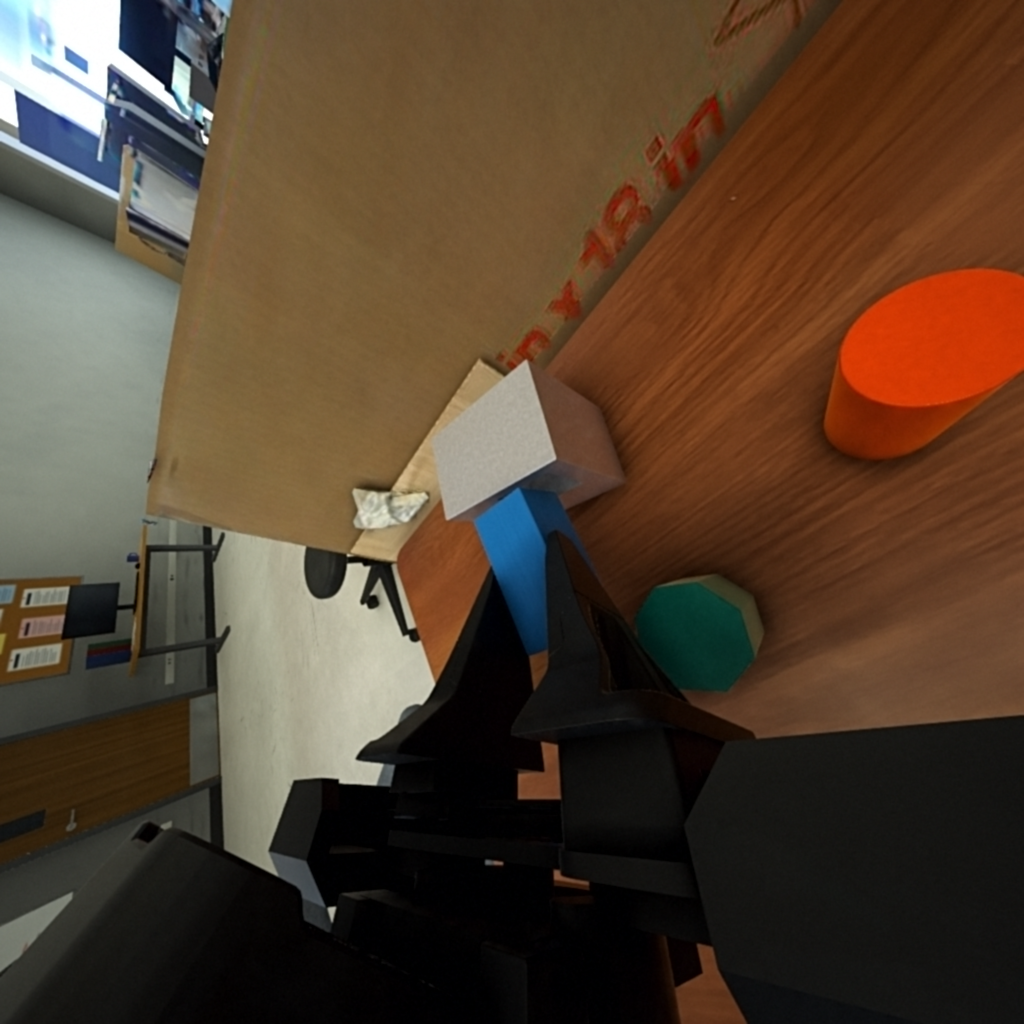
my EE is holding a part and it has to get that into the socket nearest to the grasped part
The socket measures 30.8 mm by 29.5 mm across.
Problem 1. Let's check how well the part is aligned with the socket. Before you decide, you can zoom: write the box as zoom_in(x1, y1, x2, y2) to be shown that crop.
zoom_in(400, 350, 680, 630)
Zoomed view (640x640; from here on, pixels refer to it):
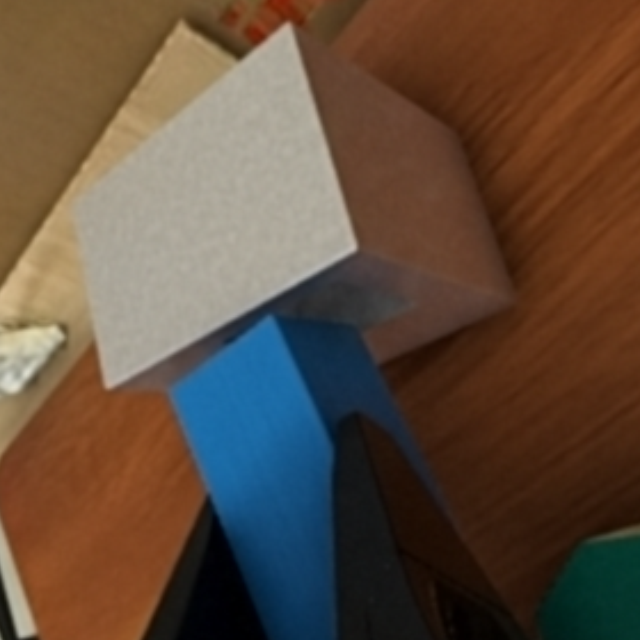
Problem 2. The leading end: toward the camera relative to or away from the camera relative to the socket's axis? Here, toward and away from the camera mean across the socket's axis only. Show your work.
Leading end at [263, 354], socket at [322, 323]
Gap along the axis ≈ 5.0 mm
Pushed straight in, it lands at [257, 331]
Its miss has a component of 9.0 px toward the camera
Scale that way ≈ 1.62 px/mm
Offset = 9.0 / 1.62 = 5.6 mm
Final answer: toward
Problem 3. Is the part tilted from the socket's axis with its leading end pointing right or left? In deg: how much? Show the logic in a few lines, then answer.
Leading end at [263, 354]
20 mm back along its center line: [305, 446]
If it were straight, that would be at [288, 452]
The difference has a component of 17.9 px right
At about 5.32 px/mm, that's 17.9 / 5.32 = 3.4 mm
Its rear end leans asin(3.4 / 20) = 10° that way, so its leading end points left
Final answer: left, 10°
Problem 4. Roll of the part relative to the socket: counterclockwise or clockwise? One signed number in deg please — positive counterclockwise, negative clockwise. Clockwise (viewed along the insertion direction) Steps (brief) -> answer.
Across its leading end, its midline runs from [215, 388] to [316, 317]
Matched to the socket, that would run from [217, 388] to [315, 316]
So it's rolled about 2° clockwise
Final answer: -2
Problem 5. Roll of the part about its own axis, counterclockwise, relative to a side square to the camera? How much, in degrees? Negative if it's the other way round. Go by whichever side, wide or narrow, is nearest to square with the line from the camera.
32
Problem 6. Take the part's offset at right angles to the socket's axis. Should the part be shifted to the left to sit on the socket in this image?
No
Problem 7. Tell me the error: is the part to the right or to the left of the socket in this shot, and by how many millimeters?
To the left, 13.0 millimeters
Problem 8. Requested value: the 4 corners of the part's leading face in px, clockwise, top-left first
[166, 389], [270, 311], [355, 321], [258, 387]
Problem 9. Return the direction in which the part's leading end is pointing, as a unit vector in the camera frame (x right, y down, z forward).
[-0.39, -0.87, 0.30]
